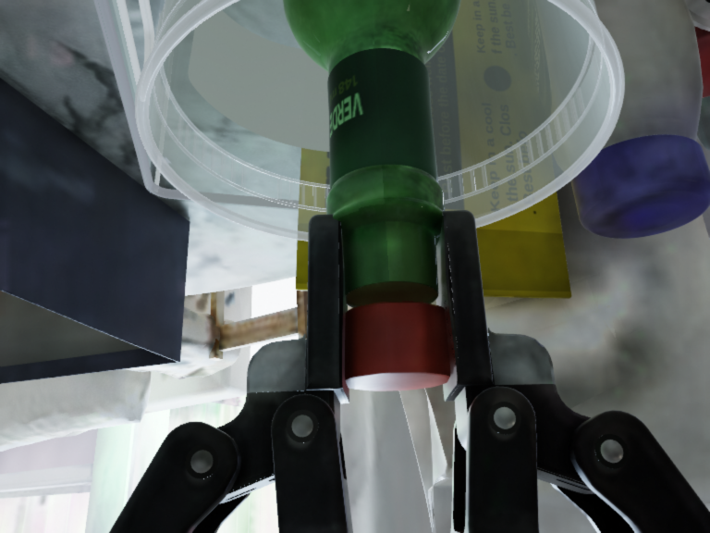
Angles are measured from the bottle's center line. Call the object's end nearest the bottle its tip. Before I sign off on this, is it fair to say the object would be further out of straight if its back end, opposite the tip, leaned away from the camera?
Yes
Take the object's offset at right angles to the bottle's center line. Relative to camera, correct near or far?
Near
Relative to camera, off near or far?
Far
